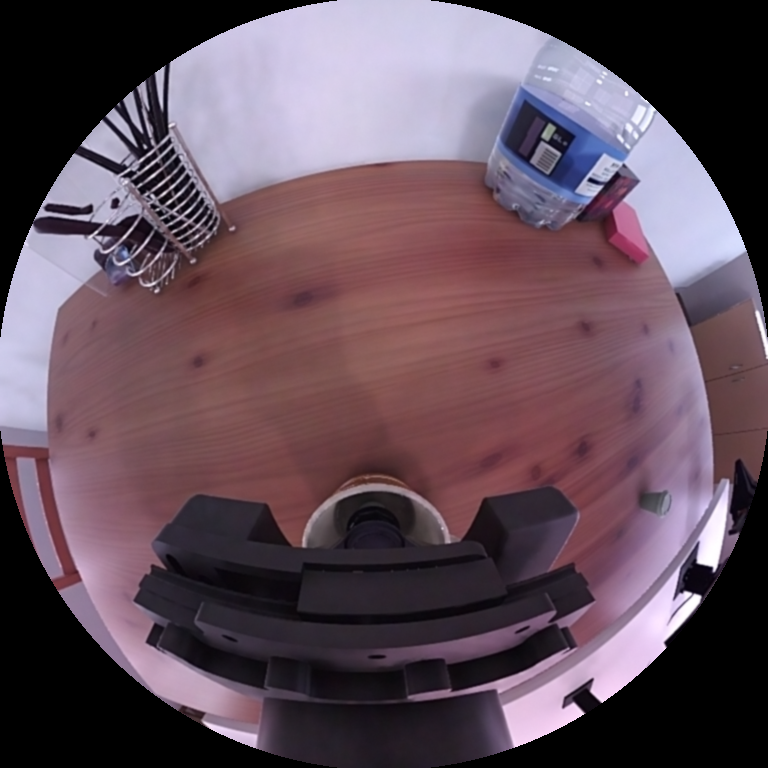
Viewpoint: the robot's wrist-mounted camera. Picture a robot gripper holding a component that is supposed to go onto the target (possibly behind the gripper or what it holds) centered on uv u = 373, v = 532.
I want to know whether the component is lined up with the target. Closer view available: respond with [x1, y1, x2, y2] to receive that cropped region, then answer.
[320, 480, 420, 580]
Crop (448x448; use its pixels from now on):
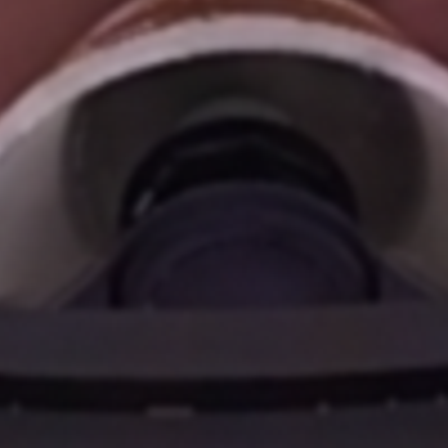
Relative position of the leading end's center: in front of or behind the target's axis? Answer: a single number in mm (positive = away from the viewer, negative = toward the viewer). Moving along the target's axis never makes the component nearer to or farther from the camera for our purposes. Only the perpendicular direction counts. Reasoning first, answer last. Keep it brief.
Leading end at (244, 300), target at (238, 237)
Gap along the axis ≈ 17.3 mm
Pushed straight on, it lands at (242, 252)
Its miss has a component of 15.9 px away from the viewer
Scale that way ≈ 6.14 px/mm
Offset = 15.9 / 6.14 = 2.6 mm
Final answer: 2.6
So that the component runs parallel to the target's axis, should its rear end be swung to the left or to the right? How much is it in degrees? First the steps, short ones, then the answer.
Leading end at (244, 300)
10 mm back along its center line: (246, 338)
If it were straight, that would be at (246, 332)
The difference has a component of 0.0 px to the left
At about 8.19 px/mm, that's 0.0 / 8.19 = 0.0 mm
Its rear end leans asin(0.0 / 10) = 0° that way
Final answer: 0 degrees
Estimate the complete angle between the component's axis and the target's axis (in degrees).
5
